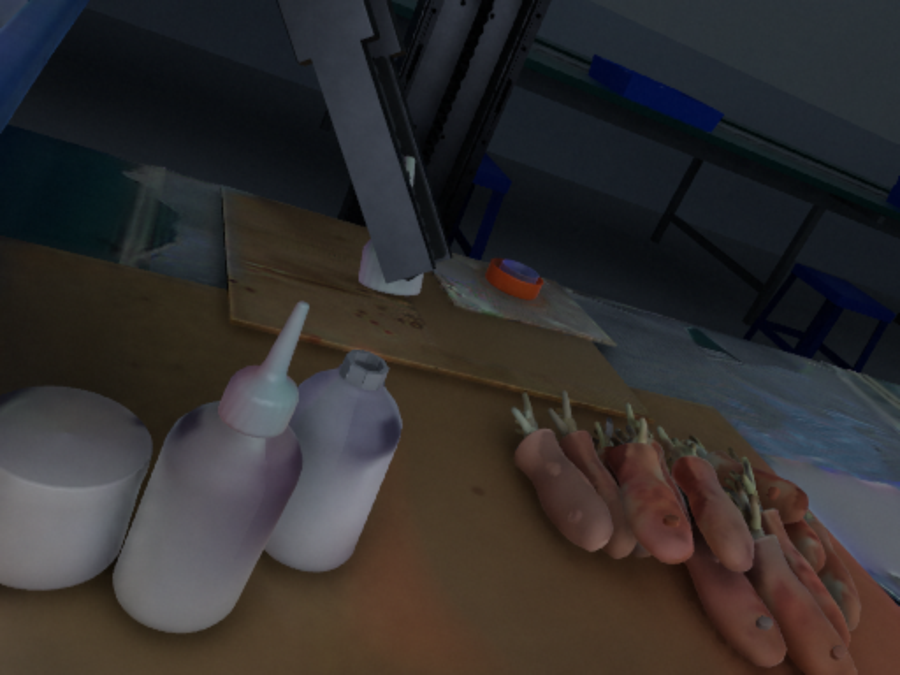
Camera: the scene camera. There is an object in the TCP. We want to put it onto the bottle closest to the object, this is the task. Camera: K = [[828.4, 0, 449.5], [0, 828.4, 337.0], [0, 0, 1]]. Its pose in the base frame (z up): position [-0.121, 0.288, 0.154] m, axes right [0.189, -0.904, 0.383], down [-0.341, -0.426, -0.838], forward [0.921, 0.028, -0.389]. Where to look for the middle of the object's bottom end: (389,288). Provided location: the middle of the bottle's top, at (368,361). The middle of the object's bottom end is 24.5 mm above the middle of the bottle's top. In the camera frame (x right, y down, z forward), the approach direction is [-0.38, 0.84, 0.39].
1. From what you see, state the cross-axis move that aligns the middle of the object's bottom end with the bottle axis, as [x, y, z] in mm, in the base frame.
[4.5, -1.8, 0.0]
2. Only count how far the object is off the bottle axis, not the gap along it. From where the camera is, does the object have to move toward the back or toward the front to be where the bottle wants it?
back
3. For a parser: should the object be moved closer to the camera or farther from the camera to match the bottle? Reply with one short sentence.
It should be moved farther from the camera.
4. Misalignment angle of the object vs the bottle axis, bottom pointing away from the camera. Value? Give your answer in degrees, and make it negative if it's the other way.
-2
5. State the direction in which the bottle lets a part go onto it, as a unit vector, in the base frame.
[0.00, 0.00, -1.00]
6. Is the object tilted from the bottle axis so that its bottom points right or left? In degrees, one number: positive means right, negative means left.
12
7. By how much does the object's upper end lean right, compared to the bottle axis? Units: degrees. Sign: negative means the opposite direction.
-12
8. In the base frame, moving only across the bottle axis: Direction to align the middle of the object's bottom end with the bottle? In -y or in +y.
-y
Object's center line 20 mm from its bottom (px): (401,214)
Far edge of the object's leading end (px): (393,279)
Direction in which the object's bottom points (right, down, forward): [-0.18, 0.92, 0.36]
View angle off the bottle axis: 63 deg
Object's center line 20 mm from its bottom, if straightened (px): (417,220)
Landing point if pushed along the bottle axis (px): (357,364)
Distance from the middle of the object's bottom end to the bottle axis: 4.8 mm
